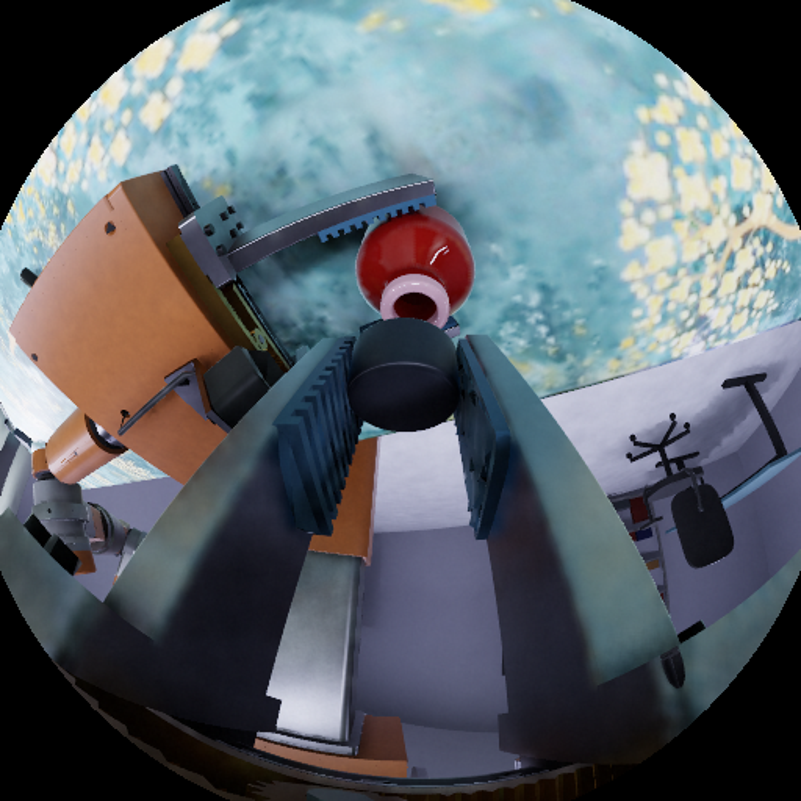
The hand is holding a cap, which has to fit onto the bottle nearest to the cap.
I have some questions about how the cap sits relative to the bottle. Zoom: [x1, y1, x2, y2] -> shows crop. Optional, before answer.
[320, 210, 530, 420]
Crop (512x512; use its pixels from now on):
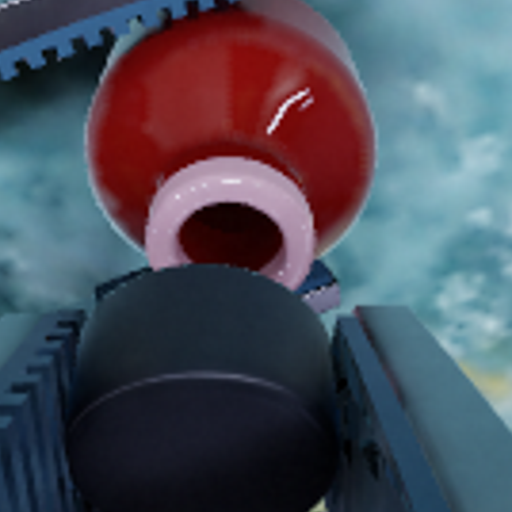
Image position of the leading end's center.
x=205, y=364
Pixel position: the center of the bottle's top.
x=229, y=252
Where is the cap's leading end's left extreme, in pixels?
x=78, y=361
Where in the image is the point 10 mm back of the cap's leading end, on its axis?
x=201, y=440
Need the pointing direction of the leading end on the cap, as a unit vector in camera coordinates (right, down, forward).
[0.04, -0.78, 0.62]
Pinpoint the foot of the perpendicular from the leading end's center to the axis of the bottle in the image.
x=226, y=386
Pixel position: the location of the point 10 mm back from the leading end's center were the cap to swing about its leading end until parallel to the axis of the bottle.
x=201, y=441
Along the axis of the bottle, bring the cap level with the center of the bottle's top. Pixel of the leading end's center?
x=211, y=232
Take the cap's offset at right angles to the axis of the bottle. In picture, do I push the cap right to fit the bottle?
Yes
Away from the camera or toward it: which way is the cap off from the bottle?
toward
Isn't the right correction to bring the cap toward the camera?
No
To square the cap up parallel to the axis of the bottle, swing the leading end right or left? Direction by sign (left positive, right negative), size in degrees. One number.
0
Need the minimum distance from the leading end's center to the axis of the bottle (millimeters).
3.8 mm
